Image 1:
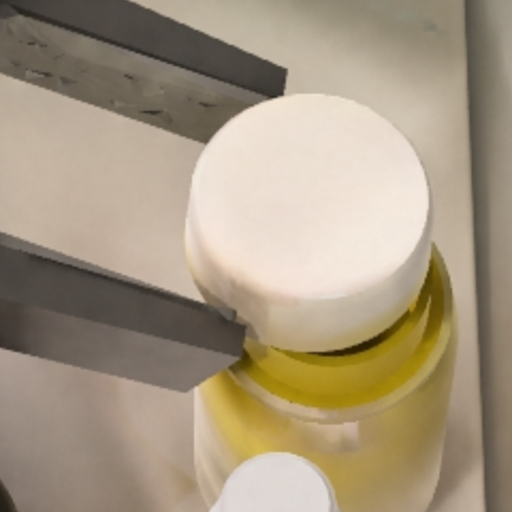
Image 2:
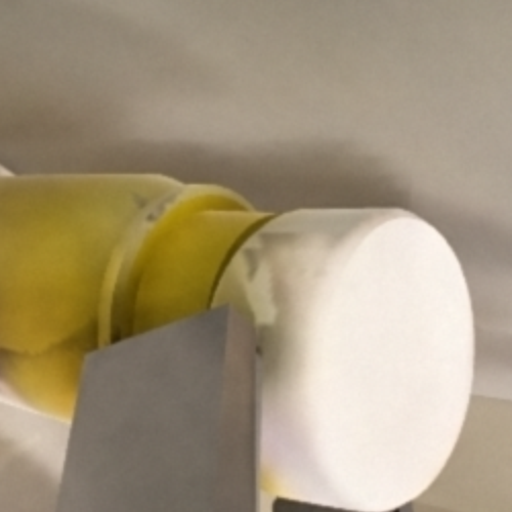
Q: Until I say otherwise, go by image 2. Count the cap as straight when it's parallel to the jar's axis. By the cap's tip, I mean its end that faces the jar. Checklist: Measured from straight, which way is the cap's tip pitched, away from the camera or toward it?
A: The tip is pitched 5° away from the camera.

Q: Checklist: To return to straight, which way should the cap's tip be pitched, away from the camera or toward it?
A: The tip should be pitched 5° toward the camera.

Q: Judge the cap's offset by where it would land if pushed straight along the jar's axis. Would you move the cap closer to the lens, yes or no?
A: No

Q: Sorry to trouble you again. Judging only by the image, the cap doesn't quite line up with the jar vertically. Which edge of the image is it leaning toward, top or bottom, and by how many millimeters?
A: Bottom, 2.8 mm

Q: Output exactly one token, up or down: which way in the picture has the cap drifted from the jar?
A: down

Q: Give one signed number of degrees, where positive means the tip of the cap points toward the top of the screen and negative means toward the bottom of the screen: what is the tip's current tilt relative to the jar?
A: -3

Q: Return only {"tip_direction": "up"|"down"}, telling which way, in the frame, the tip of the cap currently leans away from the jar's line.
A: {"tip_direction": "down"}

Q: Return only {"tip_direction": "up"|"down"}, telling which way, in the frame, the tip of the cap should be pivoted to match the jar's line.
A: {"tip_direction": "up"}
